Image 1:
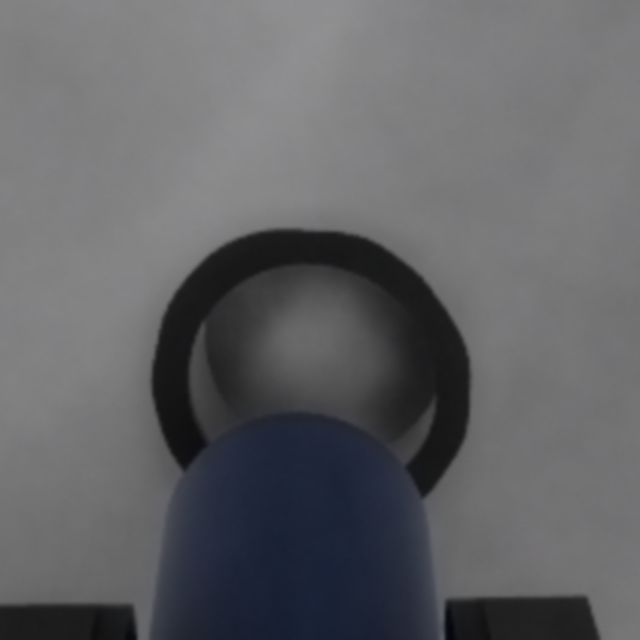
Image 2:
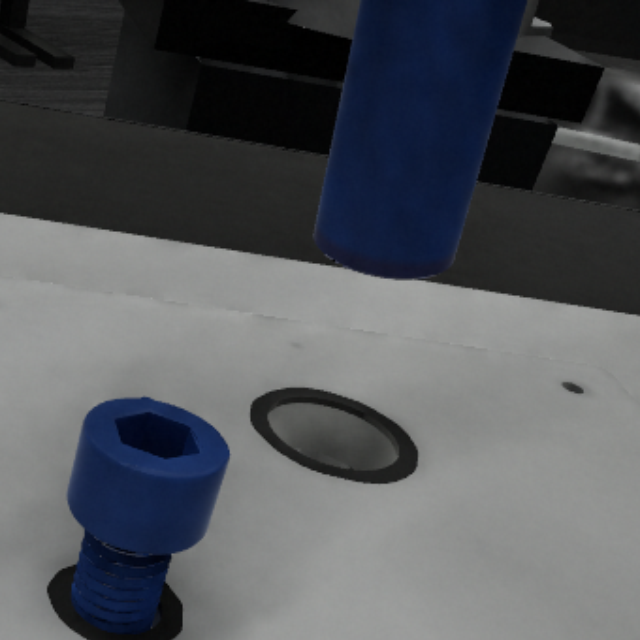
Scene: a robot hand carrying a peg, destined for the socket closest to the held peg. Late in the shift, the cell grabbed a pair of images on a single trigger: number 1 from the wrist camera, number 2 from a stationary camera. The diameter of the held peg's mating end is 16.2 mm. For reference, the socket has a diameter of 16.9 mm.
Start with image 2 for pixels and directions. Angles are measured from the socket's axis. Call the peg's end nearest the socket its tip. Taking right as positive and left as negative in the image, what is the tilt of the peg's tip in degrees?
5°
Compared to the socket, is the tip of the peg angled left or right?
Right.
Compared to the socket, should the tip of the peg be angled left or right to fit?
Left.
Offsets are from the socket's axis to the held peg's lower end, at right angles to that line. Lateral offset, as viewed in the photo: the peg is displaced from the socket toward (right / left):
Left
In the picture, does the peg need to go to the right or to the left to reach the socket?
It needs to go to the right.
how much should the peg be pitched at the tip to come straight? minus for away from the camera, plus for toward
+6°
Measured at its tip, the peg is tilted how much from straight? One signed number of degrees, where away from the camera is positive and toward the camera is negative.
+6°
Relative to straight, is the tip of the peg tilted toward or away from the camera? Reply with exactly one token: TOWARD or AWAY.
AWAY
